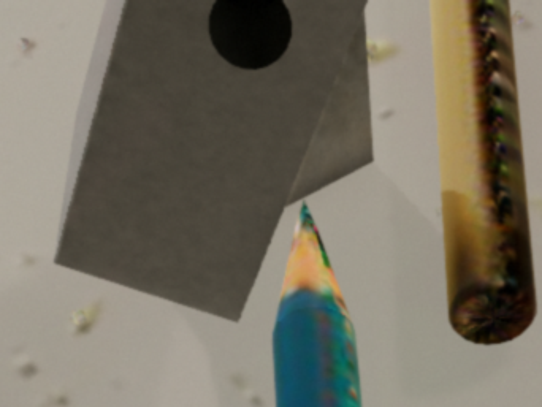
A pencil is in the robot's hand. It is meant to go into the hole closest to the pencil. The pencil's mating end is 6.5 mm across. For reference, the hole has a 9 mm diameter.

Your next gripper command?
Swing the pencil's rear end 12° toward the viewer, pivoting on its leading end. Shift the pencil 5.0 mm to the left and 2.2 mm toward the viewer. Then slide it straight in.
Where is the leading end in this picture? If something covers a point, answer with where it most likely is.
(303, 200)
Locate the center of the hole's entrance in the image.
(250, 27)
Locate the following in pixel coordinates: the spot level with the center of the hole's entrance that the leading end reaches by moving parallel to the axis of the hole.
(296, 47)
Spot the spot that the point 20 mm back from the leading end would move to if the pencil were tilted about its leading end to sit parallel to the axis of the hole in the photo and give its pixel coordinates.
(309, 324)
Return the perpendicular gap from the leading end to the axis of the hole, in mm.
5.5 mm
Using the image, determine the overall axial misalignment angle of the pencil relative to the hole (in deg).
12°
